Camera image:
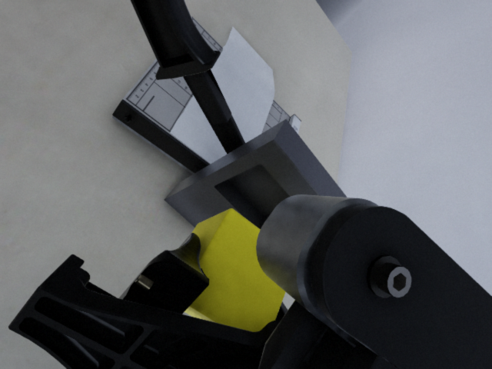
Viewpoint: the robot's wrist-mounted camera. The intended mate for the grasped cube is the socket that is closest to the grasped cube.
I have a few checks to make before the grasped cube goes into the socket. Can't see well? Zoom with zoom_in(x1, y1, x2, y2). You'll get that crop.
zoom_in(130, 99, 400, 369)
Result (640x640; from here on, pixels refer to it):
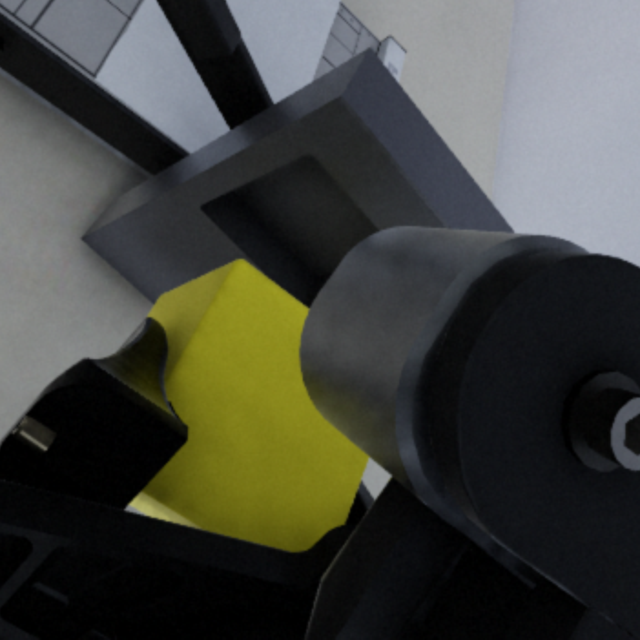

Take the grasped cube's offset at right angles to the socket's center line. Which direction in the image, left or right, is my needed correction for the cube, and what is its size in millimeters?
Left, 3.7 mm

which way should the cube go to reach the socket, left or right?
left

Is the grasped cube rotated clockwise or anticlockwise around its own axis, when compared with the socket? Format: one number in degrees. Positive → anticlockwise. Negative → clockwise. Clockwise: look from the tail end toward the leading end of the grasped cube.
8

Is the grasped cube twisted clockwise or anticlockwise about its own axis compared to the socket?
anticlockwise

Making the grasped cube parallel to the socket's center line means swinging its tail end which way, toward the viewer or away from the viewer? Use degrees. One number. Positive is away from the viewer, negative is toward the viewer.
-8

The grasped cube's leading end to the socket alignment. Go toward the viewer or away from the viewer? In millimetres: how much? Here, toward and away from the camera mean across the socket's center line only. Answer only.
4.6 mm away

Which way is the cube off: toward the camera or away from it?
Toward the camera, 4.6 mm.
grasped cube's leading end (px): [271, 330]
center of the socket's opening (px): [304, 241]
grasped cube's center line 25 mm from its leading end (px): [235, 402]
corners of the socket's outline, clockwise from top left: [198, 206], [310, 152], [423, 280], [300, 309]
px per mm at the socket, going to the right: 2.8
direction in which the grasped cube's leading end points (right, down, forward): [0.43, -0.75, 0.51]
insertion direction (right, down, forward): [0.40, -0.67, 0.63]
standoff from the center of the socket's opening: 40.9 mm
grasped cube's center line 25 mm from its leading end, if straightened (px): [237, 398]
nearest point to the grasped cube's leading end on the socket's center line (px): [258, 331]
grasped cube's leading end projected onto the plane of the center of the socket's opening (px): [317, 239]
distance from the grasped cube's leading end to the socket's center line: 5.9 mm
